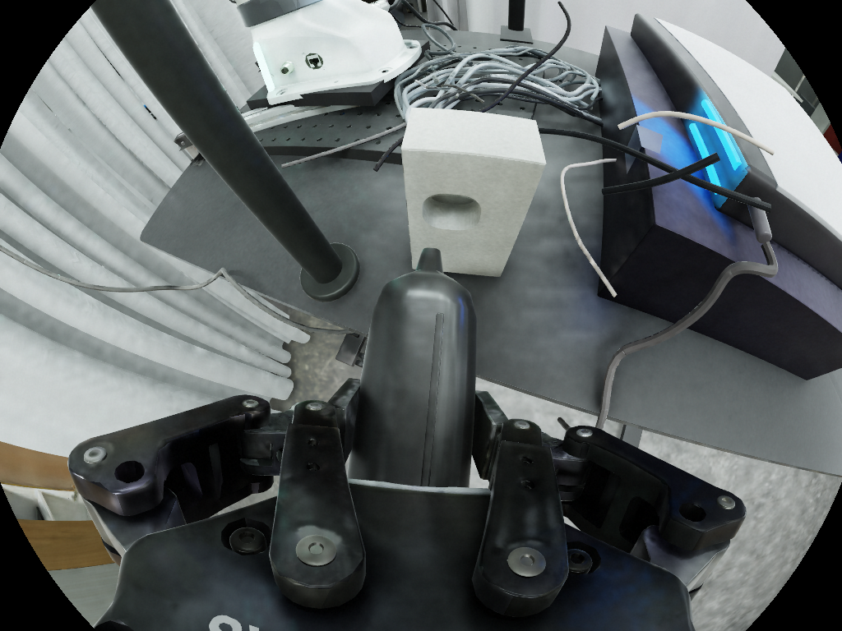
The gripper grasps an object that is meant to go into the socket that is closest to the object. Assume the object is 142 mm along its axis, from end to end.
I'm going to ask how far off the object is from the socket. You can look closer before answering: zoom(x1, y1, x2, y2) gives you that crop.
zoom(240, 80, 650, 490)
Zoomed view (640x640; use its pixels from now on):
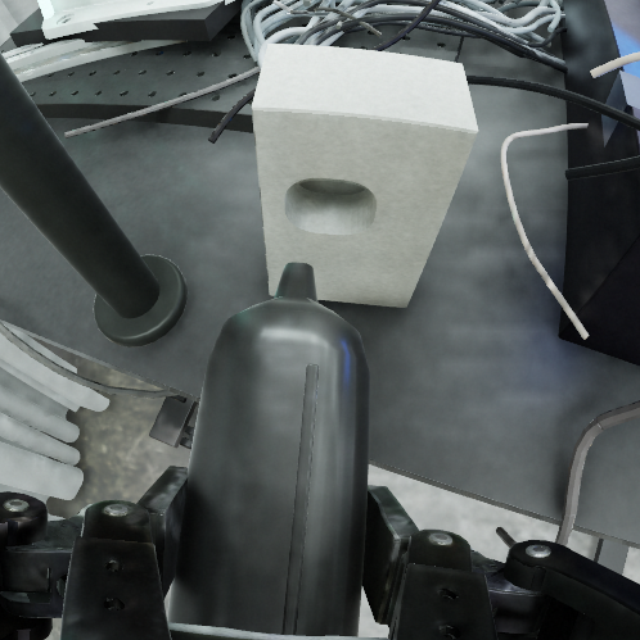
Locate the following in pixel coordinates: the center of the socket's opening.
(330, 208)
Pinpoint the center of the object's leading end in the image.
(298, 270)
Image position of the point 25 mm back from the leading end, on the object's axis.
(292, 339)
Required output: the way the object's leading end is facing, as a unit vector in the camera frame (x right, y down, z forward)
[0.09, -0.91, 0.39]
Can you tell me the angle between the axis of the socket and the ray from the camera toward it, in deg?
50°
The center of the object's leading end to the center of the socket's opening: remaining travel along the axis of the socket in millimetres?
29.0 mm
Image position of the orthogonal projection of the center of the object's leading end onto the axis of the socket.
(324, 277)
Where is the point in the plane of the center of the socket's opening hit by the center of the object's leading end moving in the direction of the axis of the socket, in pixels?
(306, 201)
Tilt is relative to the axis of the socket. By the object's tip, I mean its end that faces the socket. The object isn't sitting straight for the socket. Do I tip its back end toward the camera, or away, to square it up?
Away
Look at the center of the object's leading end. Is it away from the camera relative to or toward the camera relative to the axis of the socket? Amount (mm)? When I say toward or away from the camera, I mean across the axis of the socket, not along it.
Toward, 2.4 mm
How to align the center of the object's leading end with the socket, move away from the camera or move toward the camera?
Away
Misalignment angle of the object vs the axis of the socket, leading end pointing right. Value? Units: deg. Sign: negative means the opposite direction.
-1
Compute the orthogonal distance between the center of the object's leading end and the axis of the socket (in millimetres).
8.8 mm
